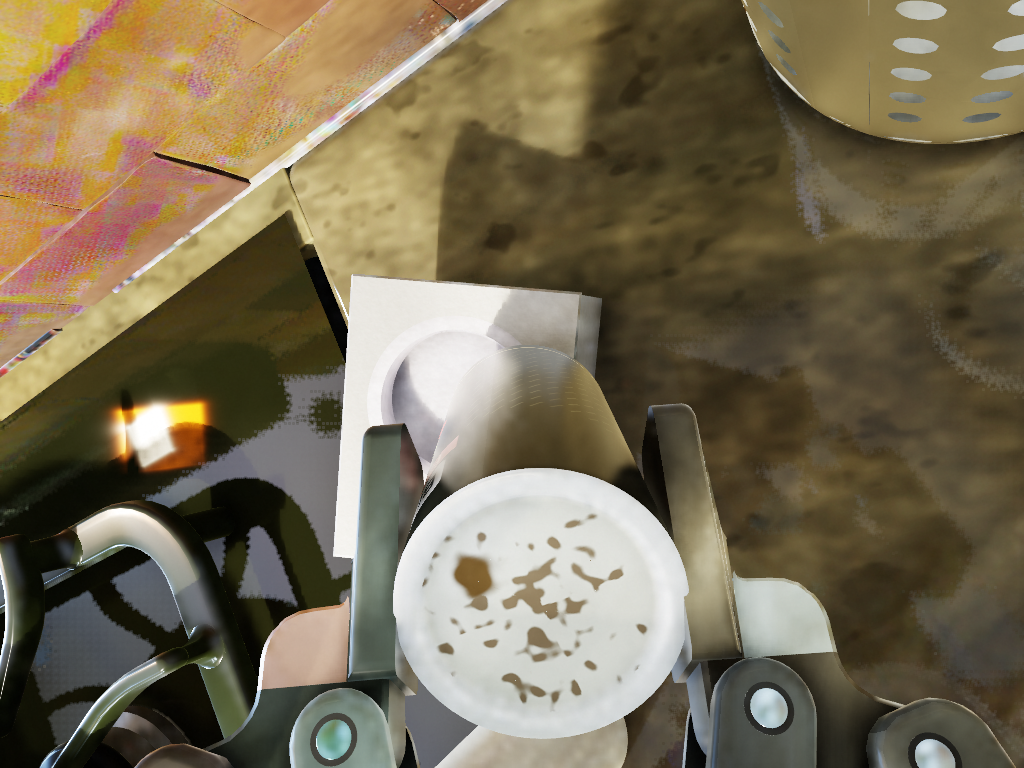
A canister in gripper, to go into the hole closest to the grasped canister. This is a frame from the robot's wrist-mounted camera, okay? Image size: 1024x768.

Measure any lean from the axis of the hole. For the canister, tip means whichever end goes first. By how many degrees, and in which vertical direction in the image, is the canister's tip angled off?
8° up
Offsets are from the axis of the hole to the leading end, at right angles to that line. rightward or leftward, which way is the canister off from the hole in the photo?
rightward
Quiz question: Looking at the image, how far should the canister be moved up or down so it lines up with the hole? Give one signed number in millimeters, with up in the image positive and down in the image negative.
+2.7 mm
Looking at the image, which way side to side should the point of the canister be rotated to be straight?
Right
